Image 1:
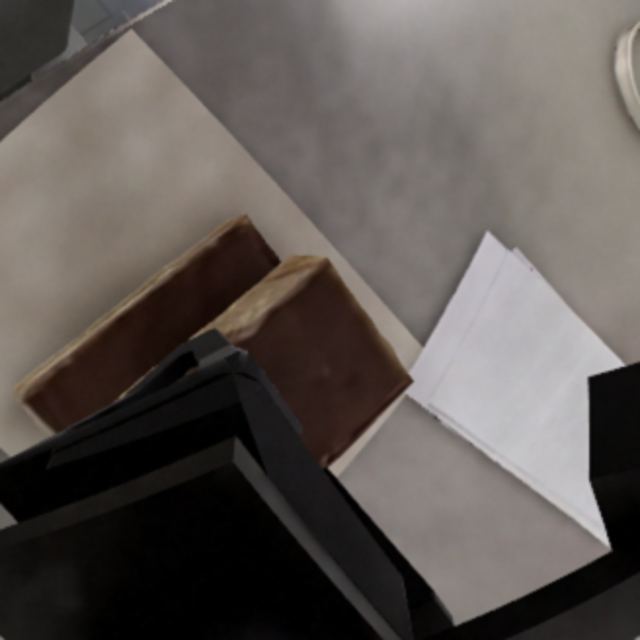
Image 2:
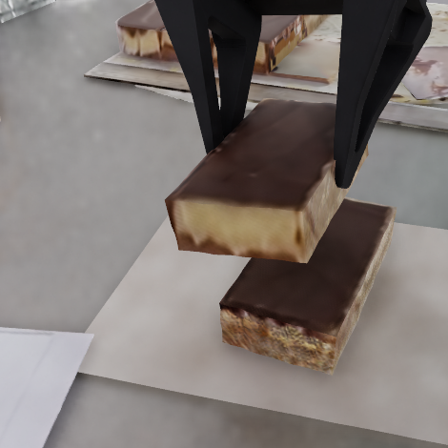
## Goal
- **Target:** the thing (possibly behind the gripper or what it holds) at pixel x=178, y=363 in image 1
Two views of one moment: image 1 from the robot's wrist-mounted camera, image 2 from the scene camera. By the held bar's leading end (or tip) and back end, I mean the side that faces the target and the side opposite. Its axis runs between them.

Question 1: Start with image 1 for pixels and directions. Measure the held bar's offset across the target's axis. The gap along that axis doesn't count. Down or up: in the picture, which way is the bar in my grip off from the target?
down

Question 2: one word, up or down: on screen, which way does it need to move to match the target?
up

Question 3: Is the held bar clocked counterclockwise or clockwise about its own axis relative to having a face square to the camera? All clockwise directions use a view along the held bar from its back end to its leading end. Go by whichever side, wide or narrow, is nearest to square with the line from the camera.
clockwise

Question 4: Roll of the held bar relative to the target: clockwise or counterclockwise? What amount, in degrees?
0 degrees

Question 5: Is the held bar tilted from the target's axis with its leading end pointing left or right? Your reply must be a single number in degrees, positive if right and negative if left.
-6

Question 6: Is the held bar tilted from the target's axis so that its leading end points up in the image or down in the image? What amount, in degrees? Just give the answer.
up, 4 degrees

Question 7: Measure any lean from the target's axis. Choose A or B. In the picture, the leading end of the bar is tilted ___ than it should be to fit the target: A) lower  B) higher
B

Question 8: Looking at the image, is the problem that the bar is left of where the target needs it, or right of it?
It's right of it.

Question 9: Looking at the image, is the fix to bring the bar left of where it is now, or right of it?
The fix is to bring it left.
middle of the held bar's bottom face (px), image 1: (235, 404)
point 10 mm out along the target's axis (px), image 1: (184, 367)
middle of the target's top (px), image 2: (315, 248)
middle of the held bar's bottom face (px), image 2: (282, 196)
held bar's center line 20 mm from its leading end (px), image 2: (277, 154)
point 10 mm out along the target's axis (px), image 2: (316, 231)
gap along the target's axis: 26.7 mm
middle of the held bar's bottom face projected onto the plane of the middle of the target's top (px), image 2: (281, 246)
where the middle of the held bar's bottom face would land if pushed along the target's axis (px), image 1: (213, 389)

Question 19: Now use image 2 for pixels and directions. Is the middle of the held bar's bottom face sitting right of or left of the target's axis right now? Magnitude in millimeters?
left, 16.7 mm

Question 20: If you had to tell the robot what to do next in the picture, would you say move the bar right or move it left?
I'd say move it right.
